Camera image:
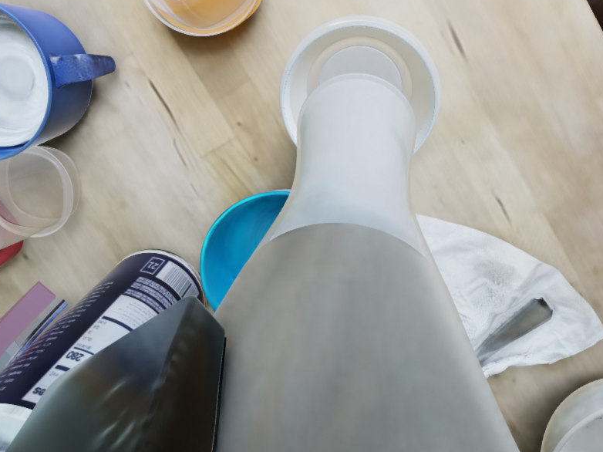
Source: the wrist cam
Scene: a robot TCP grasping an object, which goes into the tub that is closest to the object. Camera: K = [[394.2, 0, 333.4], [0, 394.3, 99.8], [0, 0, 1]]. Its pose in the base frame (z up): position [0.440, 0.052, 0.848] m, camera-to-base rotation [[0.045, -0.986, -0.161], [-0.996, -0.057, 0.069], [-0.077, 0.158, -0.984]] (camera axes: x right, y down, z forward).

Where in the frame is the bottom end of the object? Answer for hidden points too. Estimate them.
[356, 130]
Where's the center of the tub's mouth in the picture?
[358, 102]
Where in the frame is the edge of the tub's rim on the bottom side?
[357, 175]
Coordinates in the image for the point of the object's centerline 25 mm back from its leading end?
[354, 148]
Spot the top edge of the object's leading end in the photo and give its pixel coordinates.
[356, 72]
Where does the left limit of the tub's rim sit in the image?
[282, 102]
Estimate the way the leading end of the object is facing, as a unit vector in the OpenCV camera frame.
[0.08, -0.25, 0.96]
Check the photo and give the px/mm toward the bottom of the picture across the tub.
1.8
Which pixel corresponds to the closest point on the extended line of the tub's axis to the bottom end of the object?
[357, 106]
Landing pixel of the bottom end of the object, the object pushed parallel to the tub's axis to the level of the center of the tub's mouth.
[356, 126]
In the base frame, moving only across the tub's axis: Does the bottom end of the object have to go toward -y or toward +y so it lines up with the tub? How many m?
0.0002 m -y
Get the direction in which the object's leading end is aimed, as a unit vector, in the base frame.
[0.09, 0.00, -1.00]
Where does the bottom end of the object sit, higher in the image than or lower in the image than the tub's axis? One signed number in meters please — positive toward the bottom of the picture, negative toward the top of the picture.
0.0131
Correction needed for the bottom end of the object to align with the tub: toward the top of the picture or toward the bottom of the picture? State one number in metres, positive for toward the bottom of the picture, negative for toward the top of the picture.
-0.0131
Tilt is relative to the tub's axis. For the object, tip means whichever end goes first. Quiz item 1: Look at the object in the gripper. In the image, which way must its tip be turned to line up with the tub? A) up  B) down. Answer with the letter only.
B
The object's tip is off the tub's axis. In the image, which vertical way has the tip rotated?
Up
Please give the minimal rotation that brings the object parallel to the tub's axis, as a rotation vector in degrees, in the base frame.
[0, 5, 0]
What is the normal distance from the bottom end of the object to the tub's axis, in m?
0.0131
